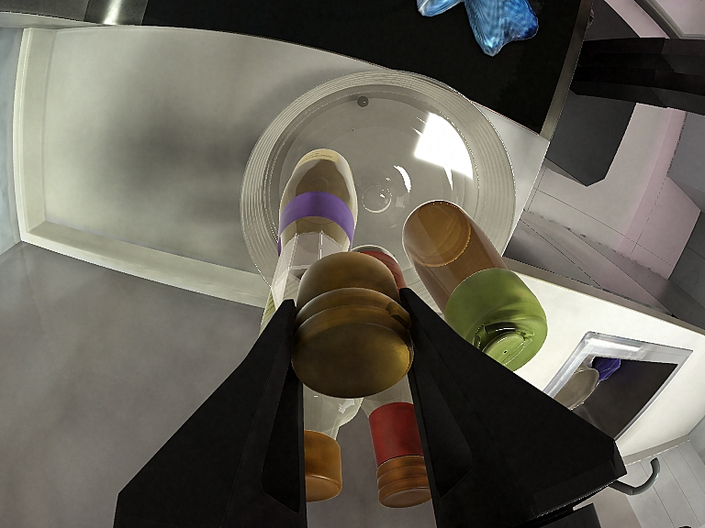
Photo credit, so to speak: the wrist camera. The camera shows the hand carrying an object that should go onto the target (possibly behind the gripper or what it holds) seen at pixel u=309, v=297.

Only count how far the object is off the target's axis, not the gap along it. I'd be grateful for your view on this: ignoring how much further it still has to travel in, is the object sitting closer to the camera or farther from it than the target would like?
closer
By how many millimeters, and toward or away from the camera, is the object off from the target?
4.5 mm toward the camera.
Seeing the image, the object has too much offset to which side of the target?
The right
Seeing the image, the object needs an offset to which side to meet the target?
The left
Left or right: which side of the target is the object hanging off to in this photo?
right
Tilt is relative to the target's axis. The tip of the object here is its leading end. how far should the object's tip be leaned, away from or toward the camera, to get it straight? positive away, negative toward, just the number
+4°
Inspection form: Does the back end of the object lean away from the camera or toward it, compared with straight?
The back end leans 4° away from the camera.
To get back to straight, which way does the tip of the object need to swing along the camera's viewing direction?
Away from the camera
